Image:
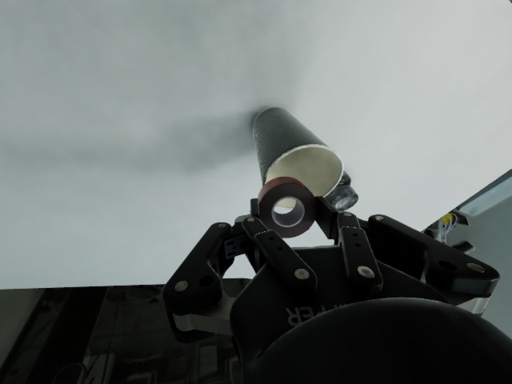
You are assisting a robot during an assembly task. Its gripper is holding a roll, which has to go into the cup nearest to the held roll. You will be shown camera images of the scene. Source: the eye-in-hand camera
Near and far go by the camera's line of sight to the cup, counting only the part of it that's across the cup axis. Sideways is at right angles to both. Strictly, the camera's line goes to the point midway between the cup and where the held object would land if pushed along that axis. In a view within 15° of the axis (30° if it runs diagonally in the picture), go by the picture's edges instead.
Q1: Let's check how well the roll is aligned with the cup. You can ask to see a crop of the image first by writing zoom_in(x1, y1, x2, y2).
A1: zoom_in(130, 70, 360, 300)
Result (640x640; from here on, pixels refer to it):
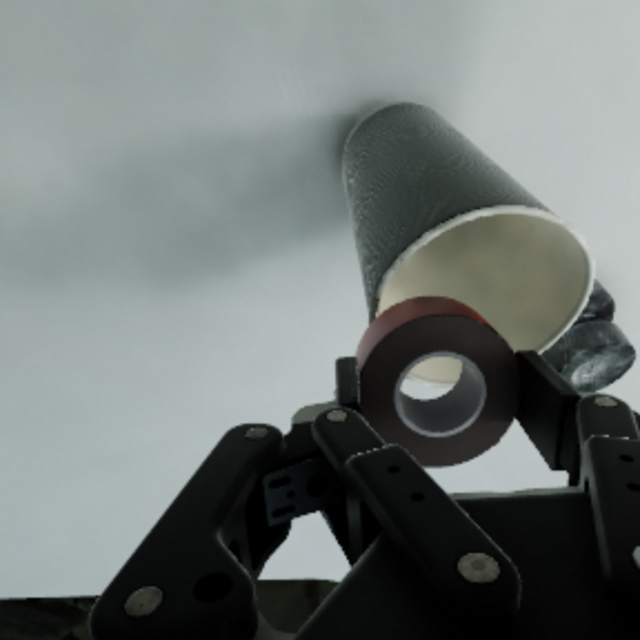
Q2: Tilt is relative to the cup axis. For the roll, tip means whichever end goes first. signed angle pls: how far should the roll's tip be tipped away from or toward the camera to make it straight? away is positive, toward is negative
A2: -27.1°
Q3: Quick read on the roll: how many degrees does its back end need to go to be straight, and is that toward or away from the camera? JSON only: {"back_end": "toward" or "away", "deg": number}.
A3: {"back_end": "away", "deg": 27.1}
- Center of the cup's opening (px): (482, 308)
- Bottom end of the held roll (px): (427, 367)
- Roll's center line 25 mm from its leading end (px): (440, 395)
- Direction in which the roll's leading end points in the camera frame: [-0.03, -0.30, 0.95]
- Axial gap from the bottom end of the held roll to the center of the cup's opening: 18.0 mm
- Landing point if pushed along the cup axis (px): (413, 334)
